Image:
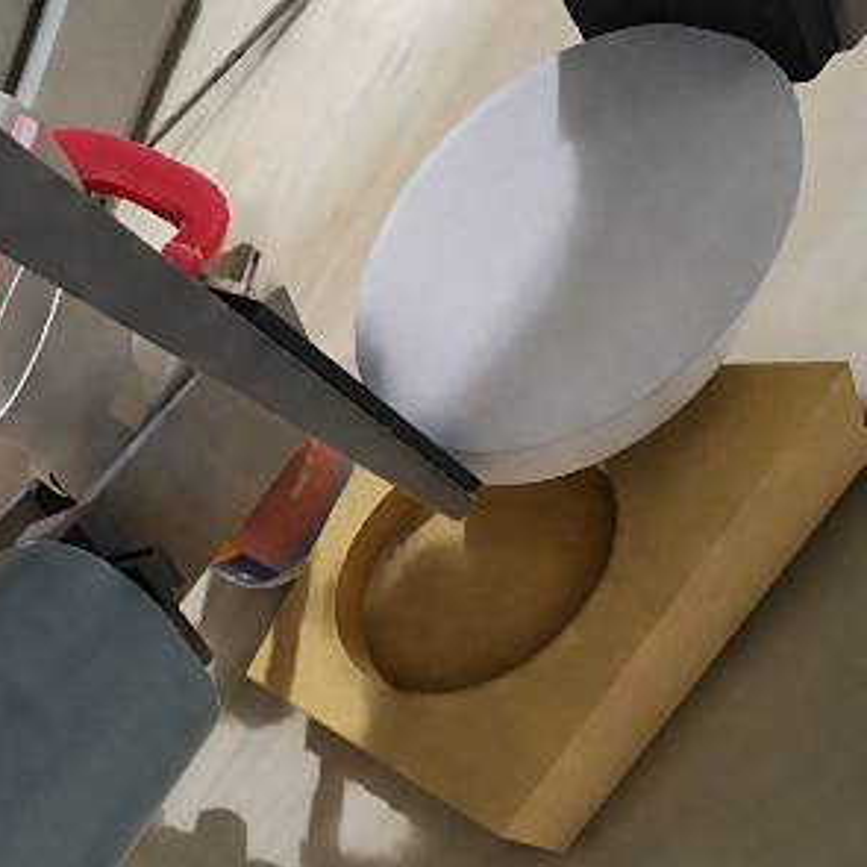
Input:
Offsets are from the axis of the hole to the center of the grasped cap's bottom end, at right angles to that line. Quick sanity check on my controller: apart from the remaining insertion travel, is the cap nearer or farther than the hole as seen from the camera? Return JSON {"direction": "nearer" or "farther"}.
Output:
{"direction": "farther"}

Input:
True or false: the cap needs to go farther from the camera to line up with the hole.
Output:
False

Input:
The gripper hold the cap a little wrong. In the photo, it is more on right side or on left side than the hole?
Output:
Right side

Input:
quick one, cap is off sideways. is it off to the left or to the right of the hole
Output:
to the right

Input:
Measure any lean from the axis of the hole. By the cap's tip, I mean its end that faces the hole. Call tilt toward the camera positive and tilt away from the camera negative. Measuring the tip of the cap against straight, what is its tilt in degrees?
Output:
-24.4°

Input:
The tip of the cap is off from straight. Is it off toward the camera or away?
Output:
away

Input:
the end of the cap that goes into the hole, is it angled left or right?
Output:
left
